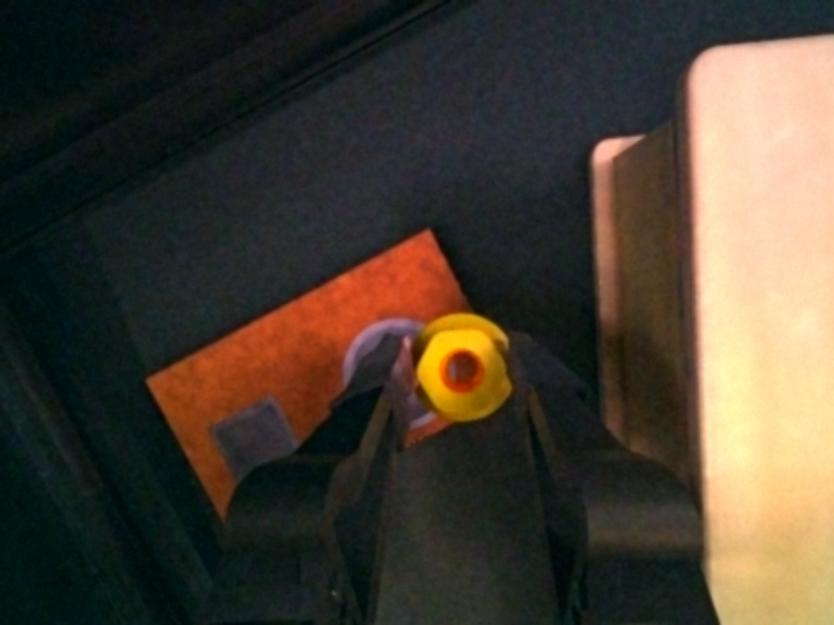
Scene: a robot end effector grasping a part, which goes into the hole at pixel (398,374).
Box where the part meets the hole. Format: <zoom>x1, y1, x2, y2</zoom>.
<zoom>270, 160, 680, 570</zoom>
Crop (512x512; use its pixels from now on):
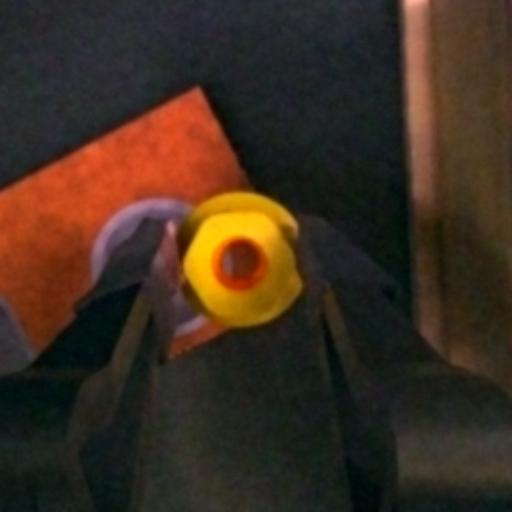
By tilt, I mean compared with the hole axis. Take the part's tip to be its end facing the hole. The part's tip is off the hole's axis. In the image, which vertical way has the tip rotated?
Down
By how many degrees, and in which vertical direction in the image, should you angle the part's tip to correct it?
5° up
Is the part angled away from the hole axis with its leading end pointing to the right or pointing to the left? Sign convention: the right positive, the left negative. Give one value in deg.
1
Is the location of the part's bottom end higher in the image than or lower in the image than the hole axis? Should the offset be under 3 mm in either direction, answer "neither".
Higher
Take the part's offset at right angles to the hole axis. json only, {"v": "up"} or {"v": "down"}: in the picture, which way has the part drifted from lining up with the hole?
{"v": "up"}
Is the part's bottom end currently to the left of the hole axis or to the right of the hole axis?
Right
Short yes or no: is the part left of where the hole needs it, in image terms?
No
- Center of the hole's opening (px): [161, 268]
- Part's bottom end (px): [239, 258]
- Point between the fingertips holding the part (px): [237, 227]
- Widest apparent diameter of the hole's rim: 121 px
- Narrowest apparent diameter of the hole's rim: 117 px
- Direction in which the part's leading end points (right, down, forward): [0.10, -0.01, 1.00]
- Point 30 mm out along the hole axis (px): [149, 290]
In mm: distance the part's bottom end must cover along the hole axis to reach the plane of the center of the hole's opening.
Unclear when looking along the axis: roughly 23 to 47 mm. A side view would help.
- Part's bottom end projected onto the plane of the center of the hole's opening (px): [239, 236]
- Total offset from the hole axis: 26.8 mm
